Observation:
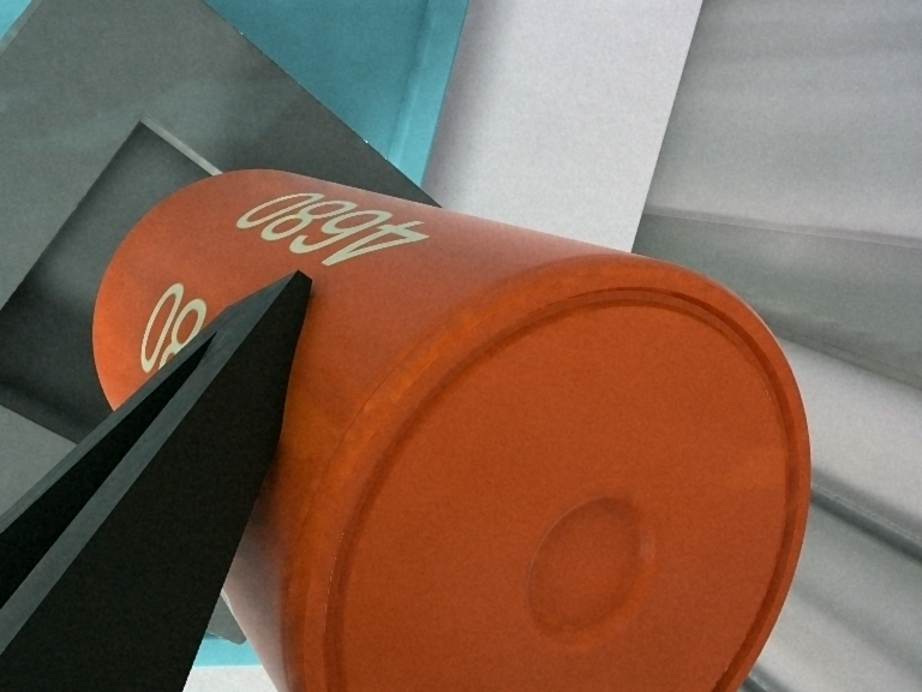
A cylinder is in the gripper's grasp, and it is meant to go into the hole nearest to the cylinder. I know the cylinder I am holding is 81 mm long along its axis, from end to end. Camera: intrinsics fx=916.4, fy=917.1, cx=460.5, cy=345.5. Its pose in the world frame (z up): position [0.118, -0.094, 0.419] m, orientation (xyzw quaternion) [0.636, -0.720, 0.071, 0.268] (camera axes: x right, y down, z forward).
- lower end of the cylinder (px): (259, 328)
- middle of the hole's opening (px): (183, 329)
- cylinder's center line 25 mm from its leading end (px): (321, 373)
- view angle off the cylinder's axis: 22 degrees
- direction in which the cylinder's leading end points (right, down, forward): [-0.49, -0.24, 0.84]
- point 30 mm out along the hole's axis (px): (230, 376)
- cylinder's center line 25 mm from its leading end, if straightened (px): (317, 373)
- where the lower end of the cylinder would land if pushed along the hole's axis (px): (217, 296)
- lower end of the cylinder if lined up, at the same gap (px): (220, 366)
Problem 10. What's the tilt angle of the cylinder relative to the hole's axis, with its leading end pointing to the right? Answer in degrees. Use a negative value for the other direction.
-1
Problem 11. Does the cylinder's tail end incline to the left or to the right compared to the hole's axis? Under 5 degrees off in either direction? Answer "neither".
neither
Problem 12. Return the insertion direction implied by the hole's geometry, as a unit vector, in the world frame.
[0.00, 0.00, -1.00]
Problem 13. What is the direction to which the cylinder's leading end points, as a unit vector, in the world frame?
[0.00, 0.02, -1.00]
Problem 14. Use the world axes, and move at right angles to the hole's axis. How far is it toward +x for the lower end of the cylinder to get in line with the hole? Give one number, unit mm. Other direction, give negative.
-4.6
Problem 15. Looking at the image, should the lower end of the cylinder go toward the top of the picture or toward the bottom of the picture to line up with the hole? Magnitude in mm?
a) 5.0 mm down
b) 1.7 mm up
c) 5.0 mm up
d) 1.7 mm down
a
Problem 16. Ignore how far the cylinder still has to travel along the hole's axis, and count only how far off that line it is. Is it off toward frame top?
Yes
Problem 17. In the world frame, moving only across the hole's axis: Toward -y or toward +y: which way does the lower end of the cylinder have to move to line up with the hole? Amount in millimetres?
6.4 mm +y
